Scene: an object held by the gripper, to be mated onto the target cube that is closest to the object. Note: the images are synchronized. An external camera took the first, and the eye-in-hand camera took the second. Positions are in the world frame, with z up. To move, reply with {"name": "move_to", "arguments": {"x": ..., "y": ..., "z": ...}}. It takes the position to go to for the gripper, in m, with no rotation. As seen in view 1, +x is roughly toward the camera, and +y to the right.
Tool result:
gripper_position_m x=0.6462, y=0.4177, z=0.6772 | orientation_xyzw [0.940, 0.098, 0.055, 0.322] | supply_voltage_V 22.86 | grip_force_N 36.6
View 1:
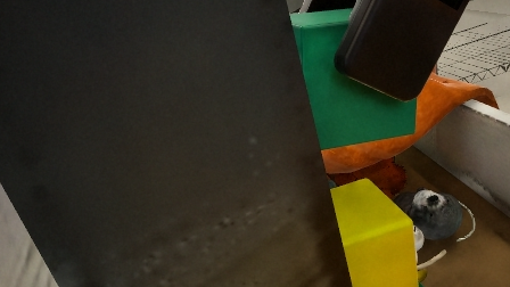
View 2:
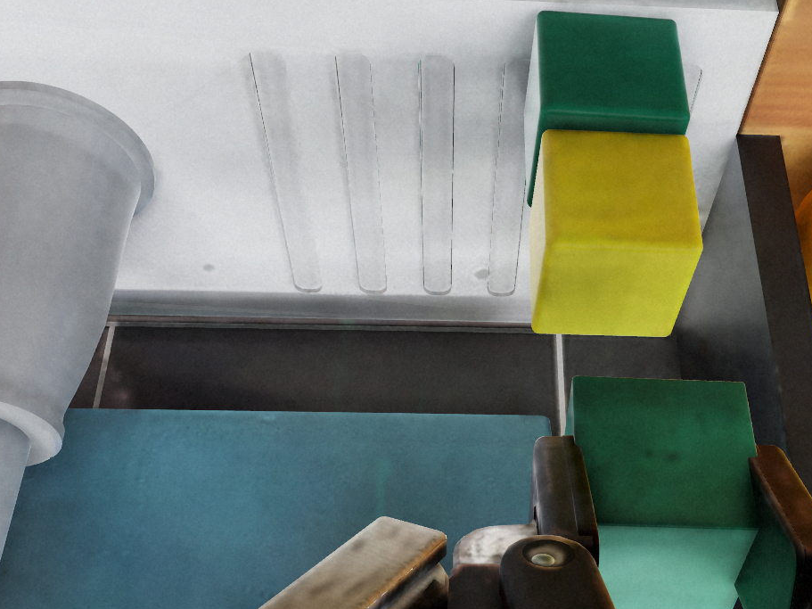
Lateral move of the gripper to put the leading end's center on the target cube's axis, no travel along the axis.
{"name": "move_to", "arguments": {"x": 0.6425, "y": 0.4162, "z": 0.6772}}
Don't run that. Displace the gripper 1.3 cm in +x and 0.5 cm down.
{"name": "move_to", "arguments": {"x": 0.6592, "y": 0.4177, "z": 0.6722}}
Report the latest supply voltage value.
22.86 V
